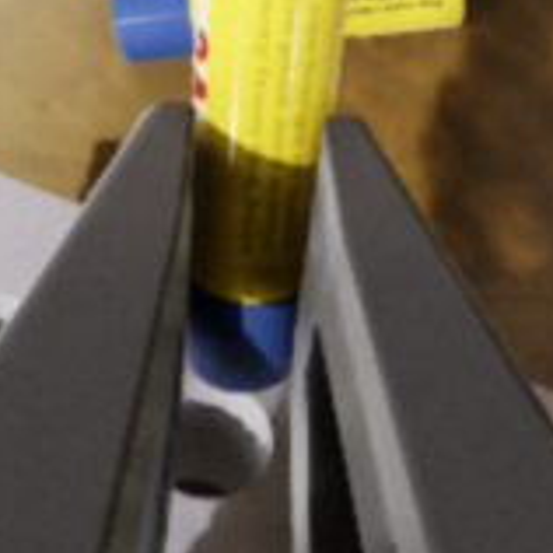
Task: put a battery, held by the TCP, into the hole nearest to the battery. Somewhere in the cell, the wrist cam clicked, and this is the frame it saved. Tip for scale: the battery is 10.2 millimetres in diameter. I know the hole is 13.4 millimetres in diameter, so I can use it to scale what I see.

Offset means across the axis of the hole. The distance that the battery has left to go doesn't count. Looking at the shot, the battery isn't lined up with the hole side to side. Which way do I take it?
Left
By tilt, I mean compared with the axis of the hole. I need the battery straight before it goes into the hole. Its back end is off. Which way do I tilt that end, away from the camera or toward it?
Toward the camera.
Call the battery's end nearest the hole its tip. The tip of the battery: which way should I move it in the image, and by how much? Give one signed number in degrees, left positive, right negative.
5°
